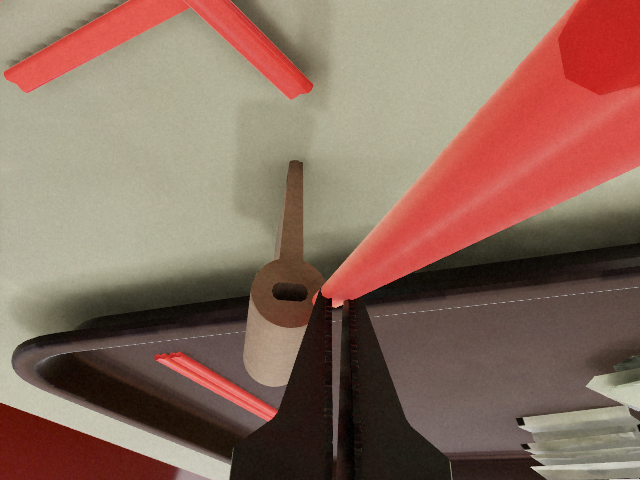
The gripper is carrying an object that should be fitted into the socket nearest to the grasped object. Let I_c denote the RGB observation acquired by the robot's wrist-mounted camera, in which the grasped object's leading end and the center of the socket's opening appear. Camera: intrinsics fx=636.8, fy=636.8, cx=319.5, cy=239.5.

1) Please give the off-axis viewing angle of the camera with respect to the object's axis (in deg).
5
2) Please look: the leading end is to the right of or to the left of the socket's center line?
right
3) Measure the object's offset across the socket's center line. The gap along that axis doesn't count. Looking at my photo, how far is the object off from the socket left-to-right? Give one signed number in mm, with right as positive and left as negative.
+8.4 mm
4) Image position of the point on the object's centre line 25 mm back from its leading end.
(336, 294)
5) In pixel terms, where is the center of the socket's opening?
(289, 291)
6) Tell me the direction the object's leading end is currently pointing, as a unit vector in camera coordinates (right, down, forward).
[-0.06, 0.15, 0.99]
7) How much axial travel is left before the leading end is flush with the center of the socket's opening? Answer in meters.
0.0015 m
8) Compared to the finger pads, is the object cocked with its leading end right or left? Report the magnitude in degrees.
1° right
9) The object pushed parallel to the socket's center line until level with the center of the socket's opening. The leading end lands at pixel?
(325, 303)
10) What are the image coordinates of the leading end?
(326, 301)
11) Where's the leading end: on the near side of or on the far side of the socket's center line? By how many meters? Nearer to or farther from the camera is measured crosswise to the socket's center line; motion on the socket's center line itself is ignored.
0.0002 m to the near side
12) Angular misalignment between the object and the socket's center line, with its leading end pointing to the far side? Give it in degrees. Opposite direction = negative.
+21
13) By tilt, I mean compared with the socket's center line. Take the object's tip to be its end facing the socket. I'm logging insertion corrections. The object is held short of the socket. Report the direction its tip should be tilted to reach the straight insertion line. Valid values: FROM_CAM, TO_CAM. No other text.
TO_CAM
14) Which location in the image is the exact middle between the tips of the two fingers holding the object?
(337, 280)
